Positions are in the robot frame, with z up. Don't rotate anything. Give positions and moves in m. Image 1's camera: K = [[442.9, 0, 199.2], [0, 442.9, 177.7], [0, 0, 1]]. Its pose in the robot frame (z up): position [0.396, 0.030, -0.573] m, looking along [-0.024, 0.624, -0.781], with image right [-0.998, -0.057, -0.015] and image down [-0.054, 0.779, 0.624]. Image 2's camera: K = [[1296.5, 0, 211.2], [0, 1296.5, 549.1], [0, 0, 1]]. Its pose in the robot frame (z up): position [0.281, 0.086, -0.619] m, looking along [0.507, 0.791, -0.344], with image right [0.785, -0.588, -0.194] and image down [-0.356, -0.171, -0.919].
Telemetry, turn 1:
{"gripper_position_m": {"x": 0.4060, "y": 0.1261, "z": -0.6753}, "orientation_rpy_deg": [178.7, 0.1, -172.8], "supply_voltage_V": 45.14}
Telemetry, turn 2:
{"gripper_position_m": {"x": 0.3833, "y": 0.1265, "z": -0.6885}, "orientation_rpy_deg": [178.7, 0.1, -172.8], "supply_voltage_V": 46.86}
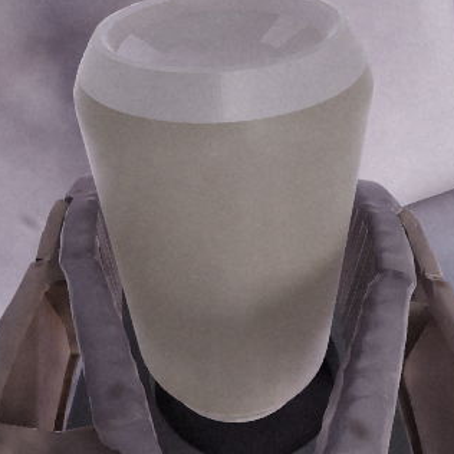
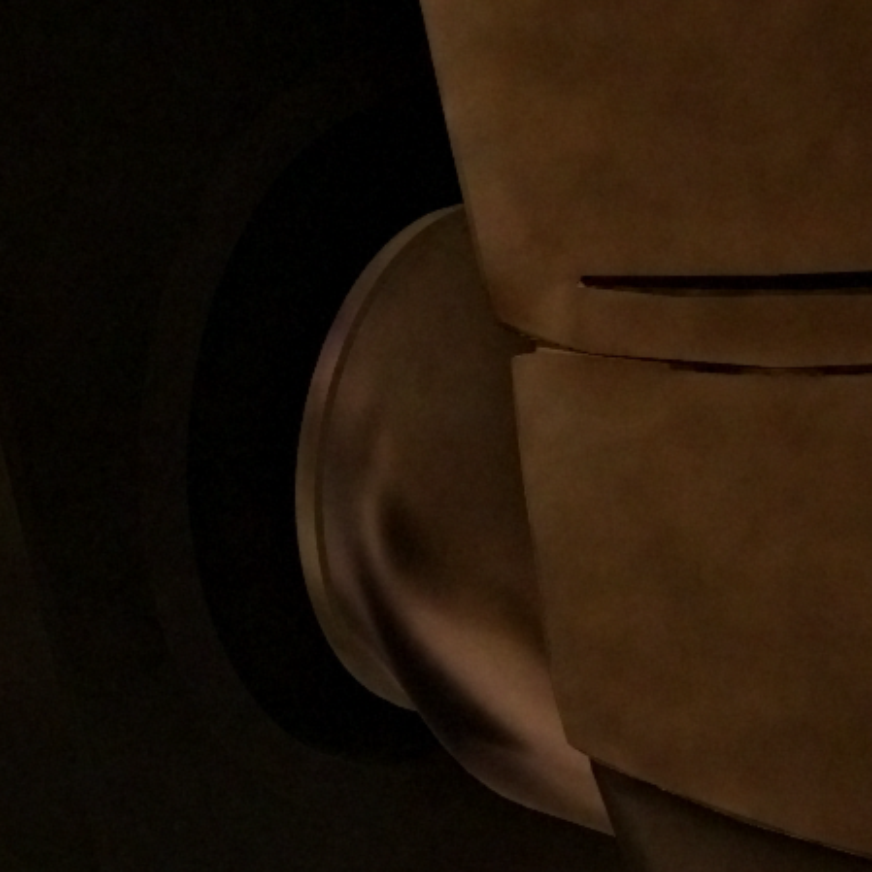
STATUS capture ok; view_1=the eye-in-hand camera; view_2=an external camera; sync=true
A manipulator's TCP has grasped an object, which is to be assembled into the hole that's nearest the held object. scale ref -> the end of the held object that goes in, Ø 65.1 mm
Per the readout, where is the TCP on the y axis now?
0.1265 m
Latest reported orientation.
[178.7, 0.1, -172.8]
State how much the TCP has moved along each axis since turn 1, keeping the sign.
{"x": -0.0227, "y": 0.0004, "z": -0.0132}
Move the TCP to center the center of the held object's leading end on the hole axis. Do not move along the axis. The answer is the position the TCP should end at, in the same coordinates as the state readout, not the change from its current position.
{"x": 0.3798, "y": 0.1261, "z": -0.6852}
